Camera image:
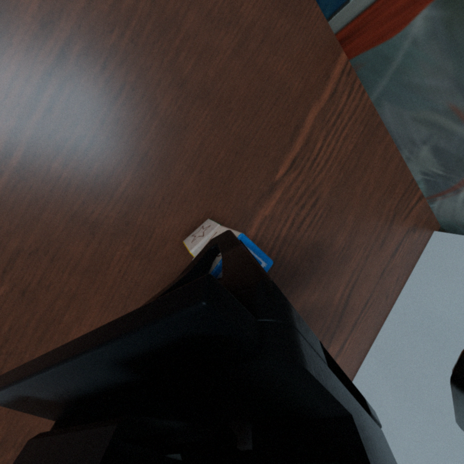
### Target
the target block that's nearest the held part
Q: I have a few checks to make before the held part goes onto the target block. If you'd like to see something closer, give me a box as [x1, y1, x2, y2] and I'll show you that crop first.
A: [170, 200, 280, 310]
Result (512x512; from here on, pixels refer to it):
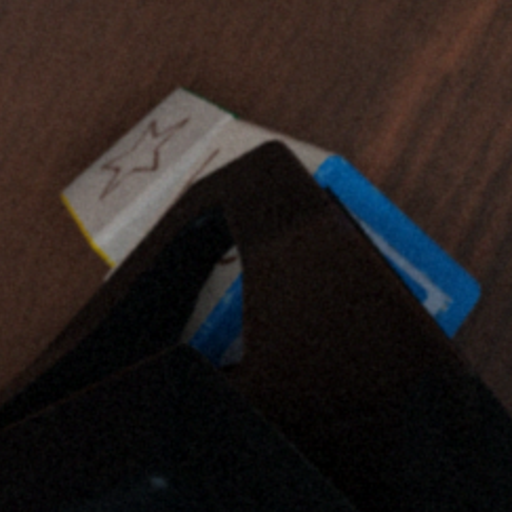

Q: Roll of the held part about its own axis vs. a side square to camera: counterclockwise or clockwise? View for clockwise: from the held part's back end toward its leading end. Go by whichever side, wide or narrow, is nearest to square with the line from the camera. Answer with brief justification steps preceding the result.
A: Across its leading end, its midline runs from (175, 339) to (300, 173)
Square to the camera, that would run from (178, 341) to (298, 171)
So it's rolled about 2° clockwise
Answer: clockwise

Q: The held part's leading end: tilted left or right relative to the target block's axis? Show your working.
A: Leading end at (239, 254)
10 mm back along its center line: (268, 275)
If it were straight, that would be at (265, 278)
The difference has a component of 3.3 px right
At about 6.81 px/mm, that's 3.3 / 6.81 = 0.5 mm
Its back end leans asin(0.5 / 10) = 3° that way, so its leading end points left
Answer: left

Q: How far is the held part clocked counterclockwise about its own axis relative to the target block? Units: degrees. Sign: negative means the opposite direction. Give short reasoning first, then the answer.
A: Across its leading end, its midline runs from (175, 339) to (300, 173)
Matched to the target block, that would run from (165, 330) to (310, 183)
So it's rolled about 9° counterclockwise
Answer: 9

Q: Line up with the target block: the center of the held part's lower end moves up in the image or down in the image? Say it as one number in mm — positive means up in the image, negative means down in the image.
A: -2.1
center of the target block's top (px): (223, 242)
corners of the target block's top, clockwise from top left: (89, 247), (237, 111), (340, 237), (210, 365)
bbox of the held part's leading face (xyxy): [95, 111, 363, 387]
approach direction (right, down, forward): [-0.41, -0.22, 0.89]
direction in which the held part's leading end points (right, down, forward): [-0.45, -0.17, 0.88]
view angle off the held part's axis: 29 degrees
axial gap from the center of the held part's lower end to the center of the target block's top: 11.5 mm
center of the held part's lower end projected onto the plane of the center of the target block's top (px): (214, 231)
